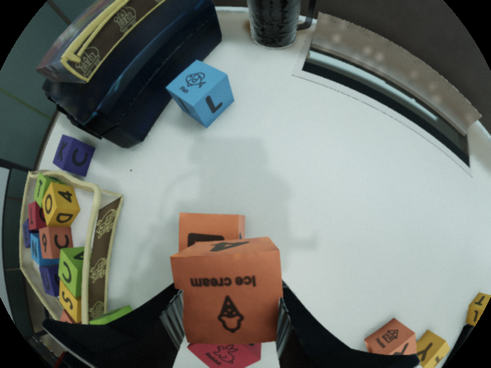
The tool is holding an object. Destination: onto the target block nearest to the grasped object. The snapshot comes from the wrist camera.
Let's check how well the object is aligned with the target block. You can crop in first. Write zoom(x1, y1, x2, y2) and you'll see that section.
zoom(110, 128, 350, 368)
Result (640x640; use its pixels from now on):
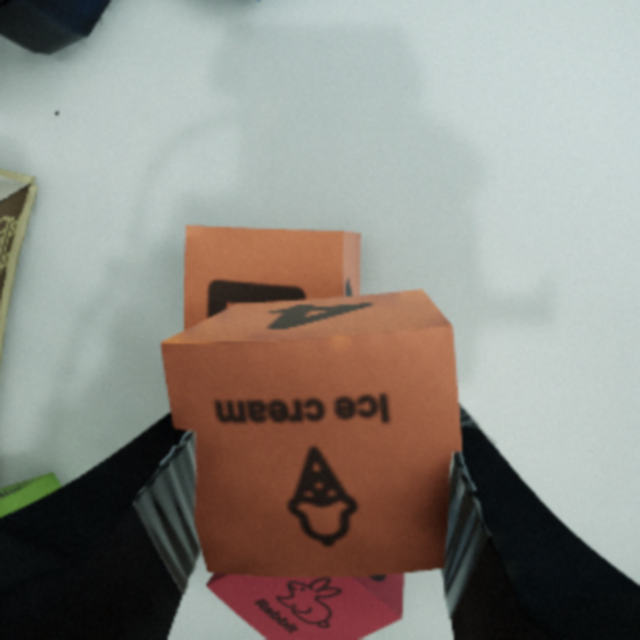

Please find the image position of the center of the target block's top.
(258, 311)

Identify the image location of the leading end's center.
(337, 387)

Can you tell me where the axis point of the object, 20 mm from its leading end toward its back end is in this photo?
(331, 414)

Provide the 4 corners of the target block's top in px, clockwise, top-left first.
(184, 224), (343, 228), (342, 397), (184, 381)

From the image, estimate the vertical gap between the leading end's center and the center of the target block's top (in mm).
13

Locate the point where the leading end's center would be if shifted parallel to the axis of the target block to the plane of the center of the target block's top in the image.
(344, 375)

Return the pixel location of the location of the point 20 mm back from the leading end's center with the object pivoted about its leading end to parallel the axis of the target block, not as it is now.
(324, 412)

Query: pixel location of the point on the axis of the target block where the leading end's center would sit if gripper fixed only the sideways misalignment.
(245, 317)

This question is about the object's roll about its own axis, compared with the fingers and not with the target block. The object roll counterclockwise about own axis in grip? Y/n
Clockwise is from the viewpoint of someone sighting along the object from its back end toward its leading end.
yes

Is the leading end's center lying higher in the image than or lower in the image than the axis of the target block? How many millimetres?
18 mm lower

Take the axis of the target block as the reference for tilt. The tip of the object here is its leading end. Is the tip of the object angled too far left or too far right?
Too far left

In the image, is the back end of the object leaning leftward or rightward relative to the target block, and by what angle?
Rightward, 4.3°

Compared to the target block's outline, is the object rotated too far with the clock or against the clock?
against

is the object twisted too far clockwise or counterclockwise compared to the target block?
counterclockwise
